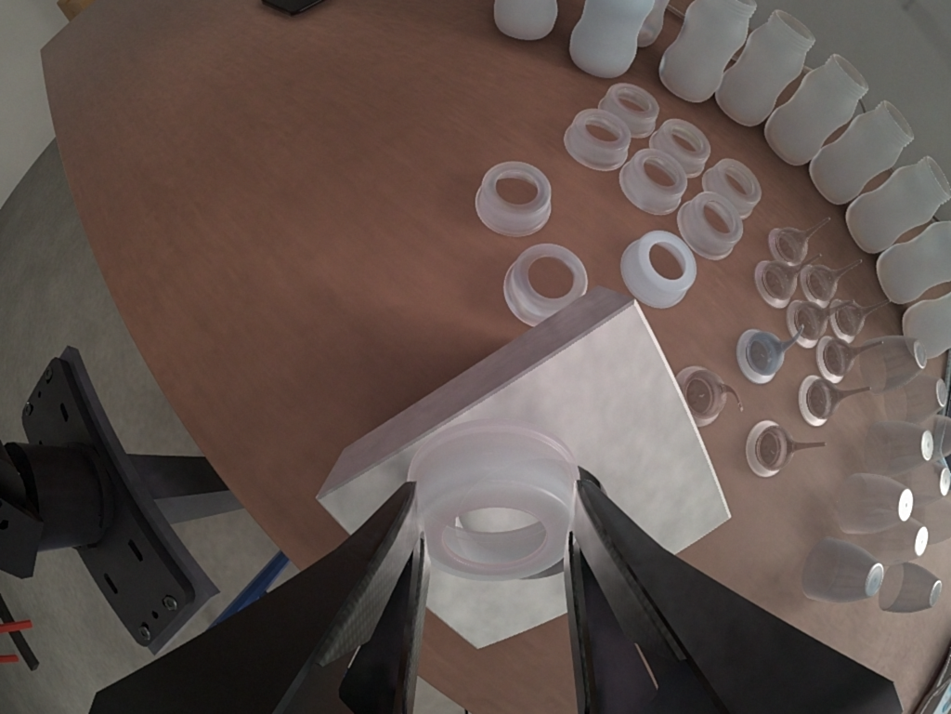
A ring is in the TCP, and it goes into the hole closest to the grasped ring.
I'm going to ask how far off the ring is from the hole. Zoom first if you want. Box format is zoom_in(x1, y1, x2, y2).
zoom_in(230, 260, 650, 680)
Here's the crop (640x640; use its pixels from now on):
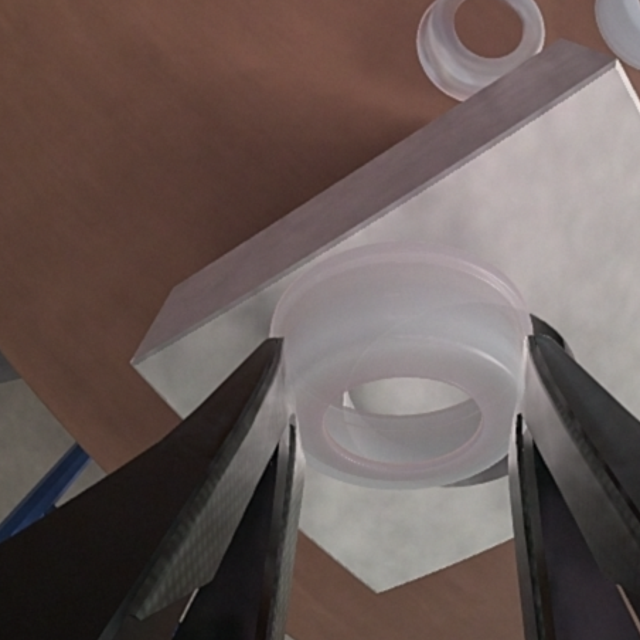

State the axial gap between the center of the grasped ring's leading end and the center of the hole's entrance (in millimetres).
6

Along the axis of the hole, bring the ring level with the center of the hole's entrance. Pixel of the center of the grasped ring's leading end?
[399, 325]

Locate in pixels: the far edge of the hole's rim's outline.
[473, 485]

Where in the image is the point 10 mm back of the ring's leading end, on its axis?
[402, 387]

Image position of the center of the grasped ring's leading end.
[401, 342]

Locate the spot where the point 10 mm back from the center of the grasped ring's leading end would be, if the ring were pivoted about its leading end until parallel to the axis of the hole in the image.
[404, 377]

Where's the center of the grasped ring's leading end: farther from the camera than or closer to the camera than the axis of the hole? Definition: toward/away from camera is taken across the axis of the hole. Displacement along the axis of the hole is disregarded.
Closer

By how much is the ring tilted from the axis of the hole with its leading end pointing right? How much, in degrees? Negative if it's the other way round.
3

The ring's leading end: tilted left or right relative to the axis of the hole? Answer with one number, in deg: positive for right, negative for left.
3

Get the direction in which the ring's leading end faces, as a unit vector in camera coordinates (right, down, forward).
[0.01, -0.48, 0.88]

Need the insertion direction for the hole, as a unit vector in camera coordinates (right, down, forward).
[-0.01, -0.26, 0.96]

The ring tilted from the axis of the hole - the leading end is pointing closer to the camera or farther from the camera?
Closer

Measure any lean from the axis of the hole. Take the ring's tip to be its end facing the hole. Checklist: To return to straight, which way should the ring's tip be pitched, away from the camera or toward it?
The tip should be pitched 13° away from the camera.

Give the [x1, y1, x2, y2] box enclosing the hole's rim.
[343, 302, 579, 487]

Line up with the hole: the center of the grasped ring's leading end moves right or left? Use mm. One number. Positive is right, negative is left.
9

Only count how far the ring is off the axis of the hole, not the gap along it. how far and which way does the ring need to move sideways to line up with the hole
9 mm right
